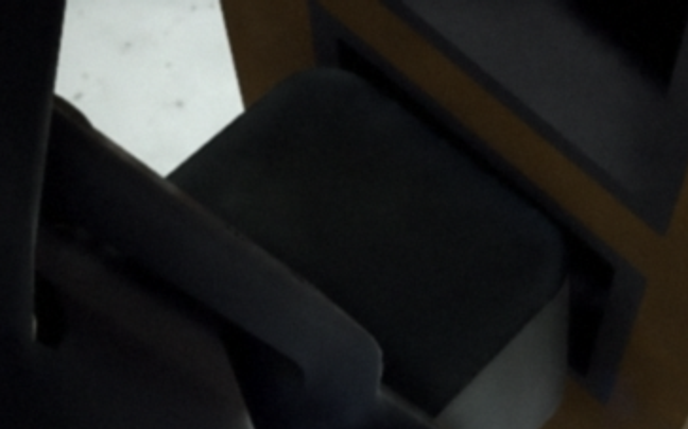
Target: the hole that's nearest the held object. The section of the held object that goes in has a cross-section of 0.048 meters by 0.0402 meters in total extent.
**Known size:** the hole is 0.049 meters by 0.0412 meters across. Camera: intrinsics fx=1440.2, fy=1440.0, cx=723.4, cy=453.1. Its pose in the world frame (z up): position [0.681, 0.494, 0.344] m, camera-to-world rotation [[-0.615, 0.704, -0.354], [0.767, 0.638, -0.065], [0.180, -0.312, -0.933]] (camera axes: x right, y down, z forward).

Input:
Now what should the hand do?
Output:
Turn the held object 5 deg clockwise, as seen from its tail end. Then guide it straight in.
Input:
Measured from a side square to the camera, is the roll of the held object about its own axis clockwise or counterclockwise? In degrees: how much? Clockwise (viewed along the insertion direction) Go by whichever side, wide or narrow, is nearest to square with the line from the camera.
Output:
counterclockwise, 23 deg
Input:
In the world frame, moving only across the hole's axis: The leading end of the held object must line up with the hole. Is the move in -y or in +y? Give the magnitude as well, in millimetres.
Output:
0 mm
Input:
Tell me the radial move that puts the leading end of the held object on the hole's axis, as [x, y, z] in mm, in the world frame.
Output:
[0.0, 0.1, -0.4]
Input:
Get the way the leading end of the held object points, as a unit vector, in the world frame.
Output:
[-1.00, 0.00, 0.00]
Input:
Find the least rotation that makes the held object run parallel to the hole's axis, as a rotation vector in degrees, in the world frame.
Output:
[0, 0, 0]
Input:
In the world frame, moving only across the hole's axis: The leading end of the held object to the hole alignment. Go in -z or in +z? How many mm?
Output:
0 mm
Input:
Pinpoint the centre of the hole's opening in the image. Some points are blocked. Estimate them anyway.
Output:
(471, 221)
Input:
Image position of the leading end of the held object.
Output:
(467, 222)
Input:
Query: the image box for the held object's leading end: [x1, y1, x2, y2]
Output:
[347, 57, 576, 364]
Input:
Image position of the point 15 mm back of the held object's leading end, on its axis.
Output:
(394, 291)
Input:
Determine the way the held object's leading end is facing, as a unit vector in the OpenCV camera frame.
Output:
[0.62, -0.70, 0.36]
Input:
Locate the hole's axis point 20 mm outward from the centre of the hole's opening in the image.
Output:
(374, 313)
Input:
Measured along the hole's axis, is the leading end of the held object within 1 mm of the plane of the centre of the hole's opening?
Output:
yes
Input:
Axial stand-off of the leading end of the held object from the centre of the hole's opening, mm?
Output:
1 mm
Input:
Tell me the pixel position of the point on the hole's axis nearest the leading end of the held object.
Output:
(467, 224)
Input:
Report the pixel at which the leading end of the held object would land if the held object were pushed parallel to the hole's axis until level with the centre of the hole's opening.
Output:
(471, 219)
